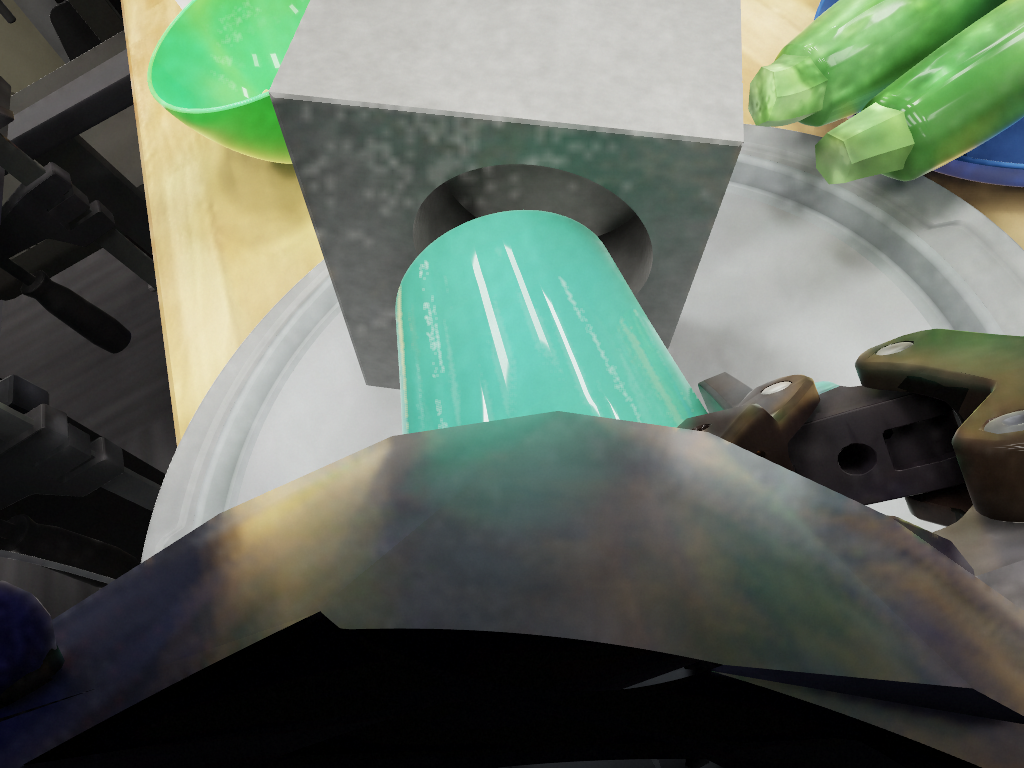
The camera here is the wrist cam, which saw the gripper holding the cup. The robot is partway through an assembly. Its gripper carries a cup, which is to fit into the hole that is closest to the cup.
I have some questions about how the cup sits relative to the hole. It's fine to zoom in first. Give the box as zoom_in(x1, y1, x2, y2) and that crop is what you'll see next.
zoom_in(330, 70, 780, 520)
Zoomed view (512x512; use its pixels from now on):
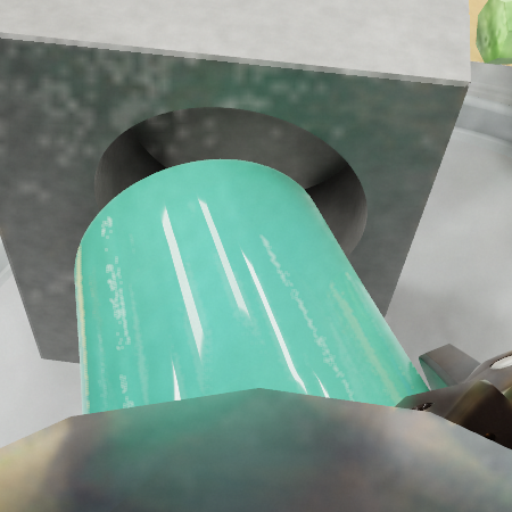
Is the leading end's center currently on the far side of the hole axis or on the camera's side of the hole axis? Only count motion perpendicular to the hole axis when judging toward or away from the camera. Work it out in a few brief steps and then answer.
Leading end at (197, 245), hole at (228, 211)
Gap along the axis ≈ 10.7 mm
Pushed straight in, it lands at (203, 210)
Its miss has a component of 3.8 px away from the camera
Scale that way ≈ 2.66 px/mm
Offset = 3.8 / 2.66 = 1.4 mm
Answer: Far side
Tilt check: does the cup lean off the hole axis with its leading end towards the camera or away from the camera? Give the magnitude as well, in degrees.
Away, 8°
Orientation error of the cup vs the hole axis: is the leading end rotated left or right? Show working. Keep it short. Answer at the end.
Leading end at (197, 245)
30 mm back along its center line: (227, 346)
If it were straight, that would be at (177, 354)
The difference has a component of 47.7 px right
At about 4.6 px/mm, that's 47.7 / 4.6 = 10.4 mm
Its tail end leans asin(10.4 / 30) = 20° that way, so its leading end points left
Answer: Left
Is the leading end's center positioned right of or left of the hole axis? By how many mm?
Left, 6.0 mm
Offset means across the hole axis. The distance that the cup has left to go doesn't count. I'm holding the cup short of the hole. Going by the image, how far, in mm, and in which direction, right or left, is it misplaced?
6.0 mm, left
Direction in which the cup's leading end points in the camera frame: [-0.22, -0.80, 0.56]
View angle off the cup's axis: 49°
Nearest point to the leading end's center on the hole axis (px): (222, 246)
